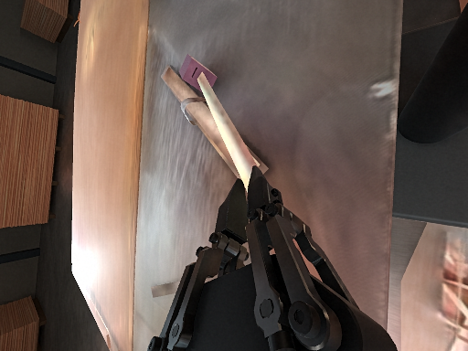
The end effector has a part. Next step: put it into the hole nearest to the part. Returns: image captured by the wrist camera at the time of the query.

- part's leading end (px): [199, 75]

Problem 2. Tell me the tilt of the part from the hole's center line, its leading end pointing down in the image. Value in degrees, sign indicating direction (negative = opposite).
-19.0

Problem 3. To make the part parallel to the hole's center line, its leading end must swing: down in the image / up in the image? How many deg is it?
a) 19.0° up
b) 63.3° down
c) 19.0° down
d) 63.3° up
c
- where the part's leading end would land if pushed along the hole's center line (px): [198, 73]
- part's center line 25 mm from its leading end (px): [205, 86]
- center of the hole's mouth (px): [194, 72]

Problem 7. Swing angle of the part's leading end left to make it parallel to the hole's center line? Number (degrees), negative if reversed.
-4.8

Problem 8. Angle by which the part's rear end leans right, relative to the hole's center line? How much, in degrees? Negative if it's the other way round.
+4.8
